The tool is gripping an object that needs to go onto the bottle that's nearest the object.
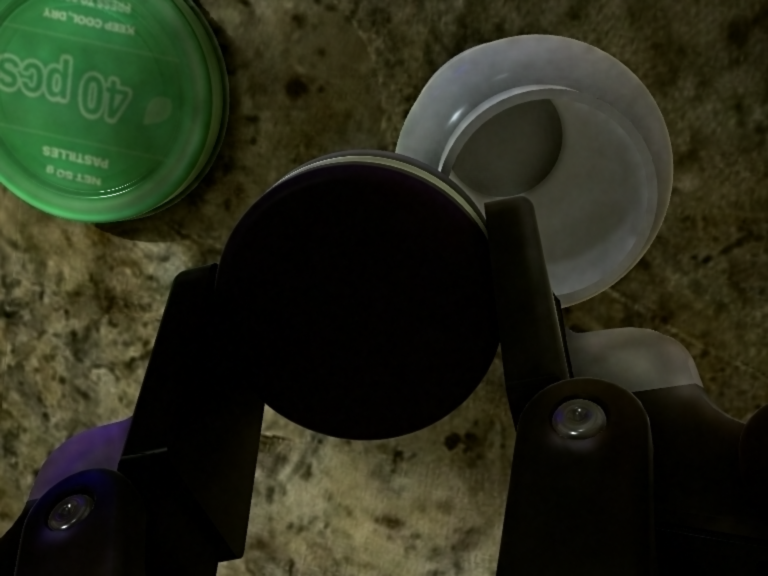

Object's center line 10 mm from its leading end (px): [359, 303]
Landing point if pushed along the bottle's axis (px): [373, 266]
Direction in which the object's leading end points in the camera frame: [0.10, -0.31, 0.94]
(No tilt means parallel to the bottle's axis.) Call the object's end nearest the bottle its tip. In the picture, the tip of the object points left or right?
right
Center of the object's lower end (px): [368, 281]
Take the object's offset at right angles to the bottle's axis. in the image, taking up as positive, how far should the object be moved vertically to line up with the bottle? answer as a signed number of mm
+11.1 mm
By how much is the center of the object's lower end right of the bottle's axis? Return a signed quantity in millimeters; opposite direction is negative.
-27.0
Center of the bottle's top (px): [545, 200]
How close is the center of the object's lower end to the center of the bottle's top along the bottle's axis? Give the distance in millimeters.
Unclear when looking along the axis: probably 0 to 12 mm. A side view would help.
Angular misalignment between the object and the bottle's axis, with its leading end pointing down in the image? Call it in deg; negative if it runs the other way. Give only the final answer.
-3
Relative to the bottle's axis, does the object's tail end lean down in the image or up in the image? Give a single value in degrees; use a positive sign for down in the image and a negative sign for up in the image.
3
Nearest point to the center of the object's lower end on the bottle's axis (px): [553, 211]
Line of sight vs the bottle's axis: 12°
